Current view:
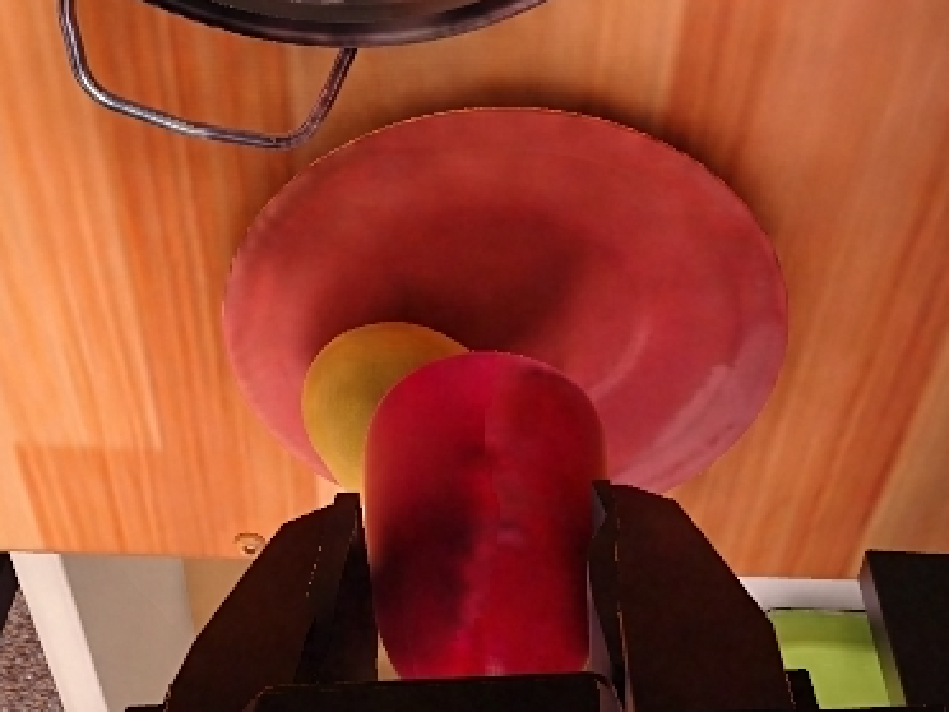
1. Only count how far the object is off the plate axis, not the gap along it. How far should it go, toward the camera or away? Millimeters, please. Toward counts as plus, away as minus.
-4.4 mm
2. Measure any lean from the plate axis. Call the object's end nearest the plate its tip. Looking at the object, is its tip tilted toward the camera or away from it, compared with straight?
away
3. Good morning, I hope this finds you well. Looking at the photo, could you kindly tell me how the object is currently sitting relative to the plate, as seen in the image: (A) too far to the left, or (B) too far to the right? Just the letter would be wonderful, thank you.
A
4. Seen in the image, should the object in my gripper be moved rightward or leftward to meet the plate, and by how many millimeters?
Rightward, 2.2 mm
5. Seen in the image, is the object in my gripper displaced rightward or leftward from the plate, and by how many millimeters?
Leftward, 2.2 mm
